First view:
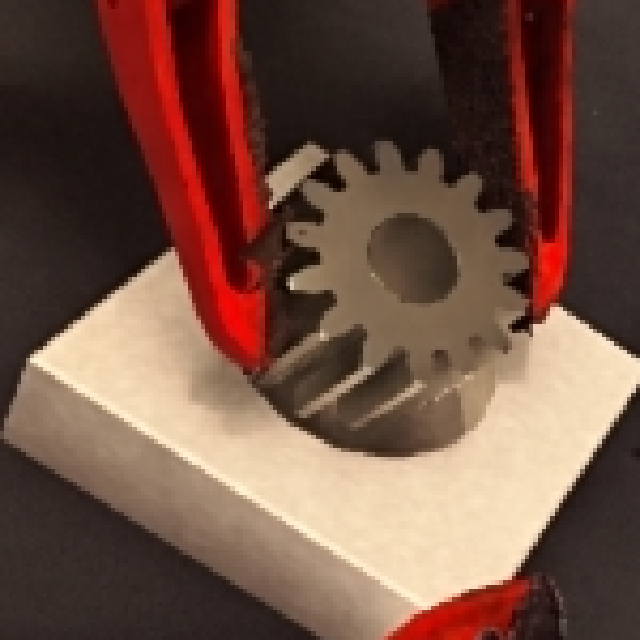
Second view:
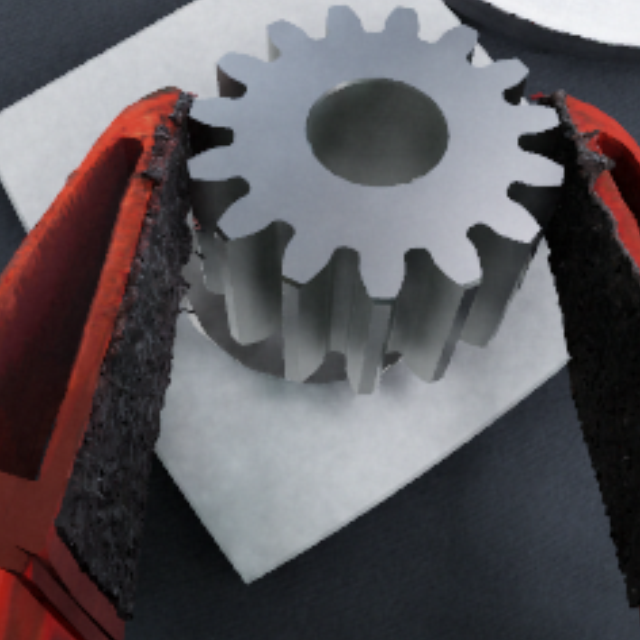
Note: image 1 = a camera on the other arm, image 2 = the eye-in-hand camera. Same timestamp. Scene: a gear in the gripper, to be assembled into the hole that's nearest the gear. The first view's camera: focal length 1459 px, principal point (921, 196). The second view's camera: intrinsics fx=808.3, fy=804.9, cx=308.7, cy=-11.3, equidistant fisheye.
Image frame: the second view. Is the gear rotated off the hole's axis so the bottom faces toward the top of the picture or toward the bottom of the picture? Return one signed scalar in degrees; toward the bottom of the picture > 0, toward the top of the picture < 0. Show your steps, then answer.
Bottom at (362, 249)
20 mm back along its center line: (374, 158)
If it were straight, that would be at (375, 214)
The difference has a component of 58.4 px toward the top of the picture
At about 8.51 px/mm, that's 58.4 / 8.51 = 6.9 mm
Its upper end leans asin(6.9 / 20) = 20° that way, so its bottom points toward the bottom of the picture
Answer: 20

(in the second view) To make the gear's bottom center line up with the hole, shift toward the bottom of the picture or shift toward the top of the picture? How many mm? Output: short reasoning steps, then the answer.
Bottom at (362, 249), hole at (319, 228)
Gap along the axis ≈ 7.4 mm
Pushed straight in, it lands at (359, 259)
Its miss has a component of 31.5 px toward the bottom of the picture
Scale that way ≈ 6.76 px/mm
Offset = 31.5 / 6.76 = 4.7 mm
Answer: 4.7 mm up

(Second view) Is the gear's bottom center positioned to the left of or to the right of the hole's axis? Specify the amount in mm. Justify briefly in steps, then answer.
Bottom at (362, 249), hole at (319, 228)
Gap along the axis ≈ 7.4 mm
Pushed straight in, it lands at (359, 259)
Its miss has a component of 39.7 px to the right
Scale that way ≈ 7.04 px/mm
Offset = 39.7 / 7.04 = 5.6 mm
Answer: 5.6 mm right
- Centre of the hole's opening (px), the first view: (372, 352)
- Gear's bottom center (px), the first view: (346, 310)
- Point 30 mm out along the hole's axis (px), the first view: (434, 241)
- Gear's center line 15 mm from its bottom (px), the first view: (386, 280)
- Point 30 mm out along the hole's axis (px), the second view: (323, 167)
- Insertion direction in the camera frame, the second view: [-0.01, 0.50, 0.87]
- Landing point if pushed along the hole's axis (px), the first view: (332, 336)

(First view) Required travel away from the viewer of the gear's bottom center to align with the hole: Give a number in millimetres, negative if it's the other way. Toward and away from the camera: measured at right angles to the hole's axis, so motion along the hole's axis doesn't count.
0.6

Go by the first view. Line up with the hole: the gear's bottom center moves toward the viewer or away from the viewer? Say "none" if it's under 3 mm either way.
none
